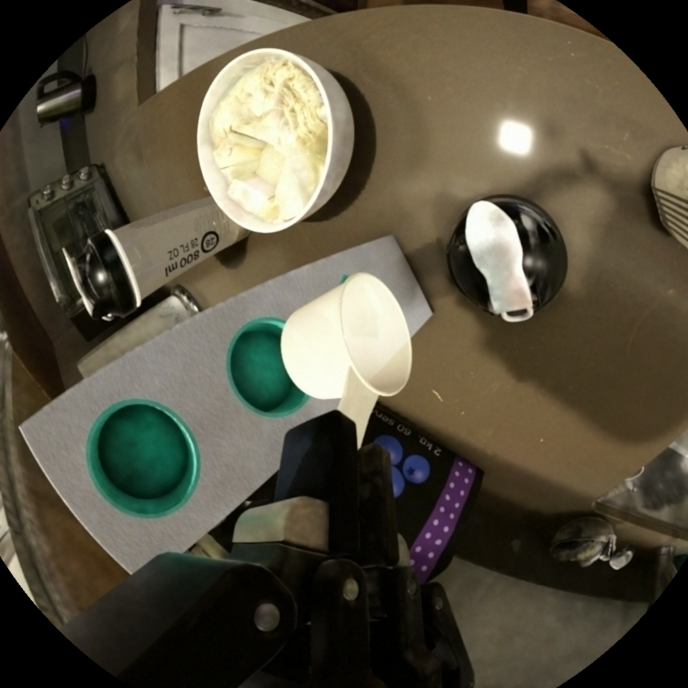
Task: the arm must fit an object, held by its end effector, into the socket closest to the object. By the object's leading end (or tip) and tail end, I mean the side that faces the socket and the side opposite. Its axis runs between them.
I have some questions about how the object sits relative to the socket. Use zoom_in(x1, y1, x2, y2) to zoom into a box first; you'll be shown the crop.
zoom_in(190, 260, 410, 480)
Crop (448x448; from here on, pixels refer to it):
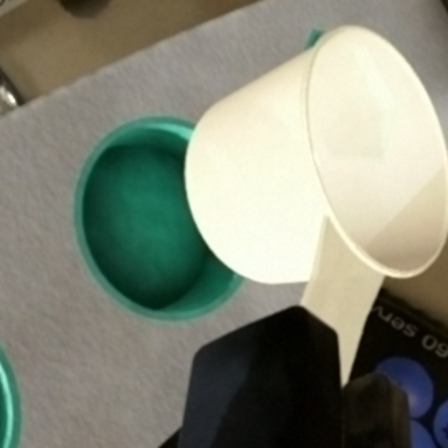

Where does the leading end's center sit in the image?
[258, 188]

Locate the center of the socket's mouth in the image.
[173, 216]

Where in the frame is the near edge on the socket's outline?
[86, 243]

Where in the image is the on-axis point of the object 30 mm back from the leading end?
[363, 155]

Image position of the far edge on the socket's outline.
[246, 193]

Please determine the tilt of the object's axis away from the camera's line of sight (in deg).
46 degrees

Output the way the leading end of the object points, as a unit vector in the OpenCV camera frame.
[-0.75, 0.23, 0.62]

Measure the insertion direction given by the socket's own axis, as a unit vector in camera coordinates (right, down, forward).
[-0.65, 0.21, 0.73]

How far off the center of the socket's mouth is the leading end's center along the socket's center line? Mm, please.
18.9 mm

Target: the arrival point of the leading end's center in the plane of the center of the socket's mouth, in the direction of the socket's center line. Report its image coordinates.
[216, 201]

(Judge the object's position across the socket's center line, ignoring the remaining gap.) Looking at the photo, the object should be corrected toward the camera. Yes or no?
Yes

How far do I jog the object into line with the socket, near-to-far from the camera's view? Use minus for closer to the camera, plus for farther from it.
-13.5 mm

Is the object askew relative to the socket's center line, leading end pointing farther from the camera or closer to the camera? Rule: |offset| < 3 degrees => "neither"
Closer

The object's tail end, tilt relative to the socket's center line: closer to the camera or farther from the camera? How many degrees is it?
Farther, 9 degrees
